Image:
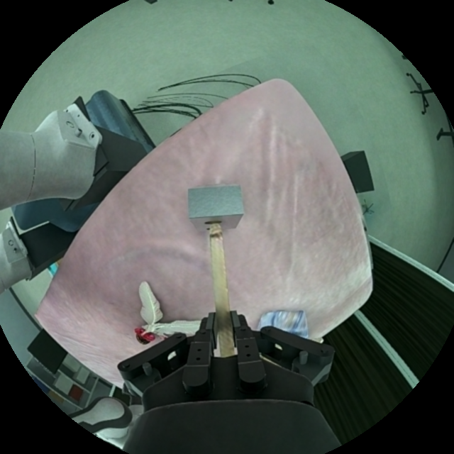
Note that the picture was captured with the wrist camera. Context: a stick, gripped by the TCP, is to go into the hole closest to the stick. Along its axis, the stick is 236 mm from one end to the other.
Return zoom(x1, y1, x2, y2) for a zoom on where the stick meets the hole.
zoom(160, 190, 260, 290)
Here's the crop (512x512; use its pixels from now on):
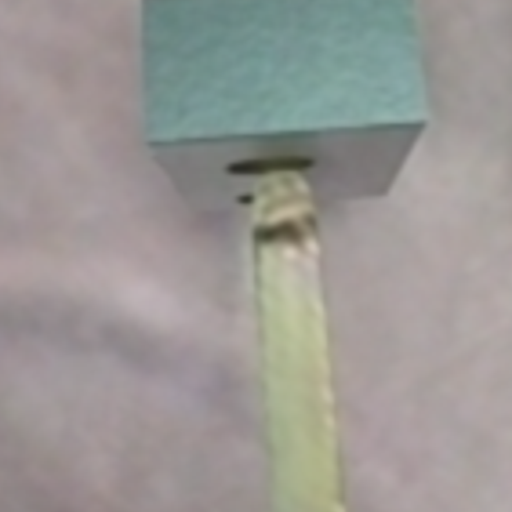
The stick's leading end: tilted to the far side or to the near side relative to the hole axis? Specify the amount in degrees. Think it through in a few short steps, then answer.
If it were straight, the stick would be seen about 78° from end-on
It's seen about 66° from end-on
Its tail end leans 78 - 66 = 12° to the near side, so its leading end points to the far side
Final answer: Far side, 12 degrees
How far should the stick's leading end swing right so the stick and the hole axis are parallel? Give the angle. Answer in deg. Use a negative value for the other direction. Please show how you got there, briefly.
Leading end at (280, 176)
50 mm back along its center line: (298, 394)
If it were straight, that would be at (298, 397)
The difference has a component of 0.2 px left
At about 4.65 px/mm, that's 0.2 / 4.65 = 0.0 mm
Its tail end leans asin(0.0 / 50) = 0° that way
Final answer: 0
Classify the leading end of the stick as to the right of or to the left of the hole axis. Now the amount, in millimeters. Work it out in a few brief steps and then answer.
Leading end at (280, 176), hole at (269, 166)
Gap along the axis ≈ 2.6 mm
Pushed straight in, it lands at (279, 165)
Its miss has a component of 9.9 px right
Scale that way ≈ 4.38 px/mm
Offset = 9.9 / 4.38 = 2.3 mm
Final answer: Right, 2.3 mm
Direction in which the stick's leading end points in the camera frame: [-0.10, -0.92, 0.38]
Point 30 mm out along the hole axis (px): (279, 297)
